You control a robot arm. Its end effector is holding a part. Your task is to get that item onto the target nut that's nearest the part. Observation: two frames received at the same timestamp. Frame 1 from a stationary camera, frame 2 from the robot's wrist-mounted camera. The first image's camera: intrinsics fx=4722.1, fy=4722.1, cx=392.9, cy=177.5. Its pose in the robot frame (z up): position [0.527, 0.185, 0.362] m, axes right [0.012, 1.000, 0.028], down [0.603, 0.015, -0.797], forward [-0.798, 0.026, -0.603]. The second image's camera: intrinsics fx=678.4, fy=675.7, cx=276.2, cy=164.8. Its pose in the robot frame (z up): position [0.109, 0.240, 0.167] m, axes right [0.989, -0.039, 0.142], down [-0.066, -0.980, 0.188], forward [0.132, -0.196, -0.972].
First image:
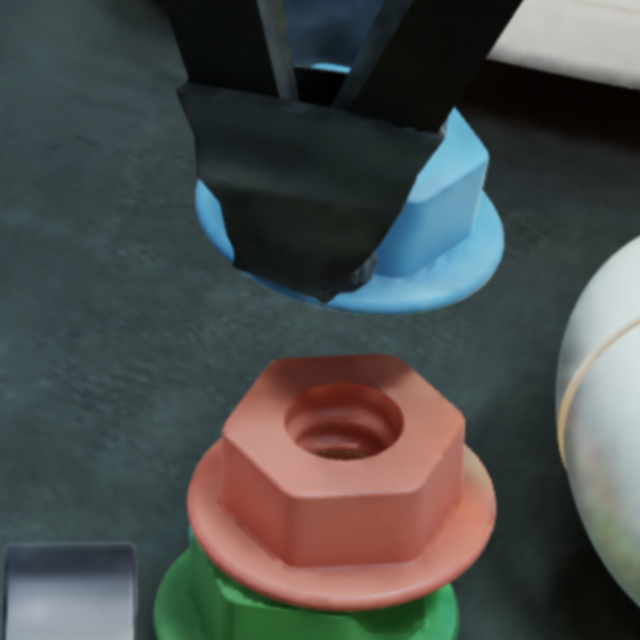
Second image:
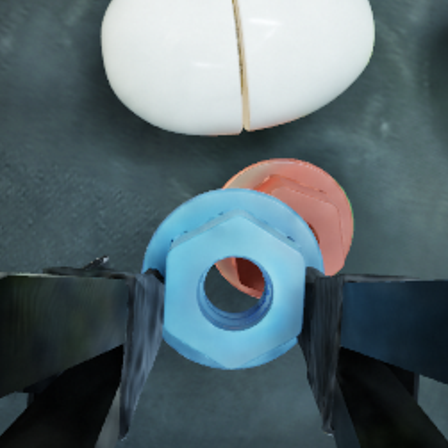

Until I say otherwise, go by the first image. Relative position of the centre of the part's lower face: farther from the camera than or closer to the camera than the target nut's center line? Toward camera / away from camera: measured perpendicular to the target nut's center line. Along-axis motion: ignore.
farther
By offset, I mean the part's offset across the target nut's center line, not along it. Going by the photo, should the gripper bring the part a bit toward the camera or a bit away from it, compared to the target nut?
A bit toward the camera, 13 mm.
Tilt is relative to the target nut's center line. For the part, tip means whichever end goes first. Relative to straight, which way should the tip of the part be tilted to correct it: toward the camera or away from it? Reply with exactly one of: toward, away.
away
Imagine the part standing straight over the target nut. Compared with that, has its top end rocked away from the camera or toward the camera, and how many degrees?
Away from the camera, 3 degrees.
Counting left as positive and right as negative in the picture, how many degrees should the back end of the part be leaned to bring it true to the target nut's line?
9°
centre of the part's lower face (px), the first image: (347,227)
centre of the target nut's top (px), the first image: (343,421)
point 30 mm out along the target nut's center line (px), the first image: (349,204)
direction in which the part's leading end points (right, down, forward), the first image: [-0.18, 0.82, 0.55]
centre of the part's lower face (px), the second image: (233,277)
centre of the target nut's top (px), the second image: (289,246)
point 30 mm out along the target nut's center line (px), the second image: (317,298)
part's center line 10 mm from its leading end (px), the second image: (234,289)
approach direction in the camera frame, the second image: [-0.14, -0.19, 0.97]
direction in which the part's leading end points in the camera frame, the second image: [-0.08, -0.04, 1.00]
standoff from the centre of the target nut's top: 0.017 m
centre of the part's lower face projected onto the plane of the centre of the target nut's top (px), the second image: (227,250)
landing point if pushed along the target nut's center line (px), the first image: (344,343)
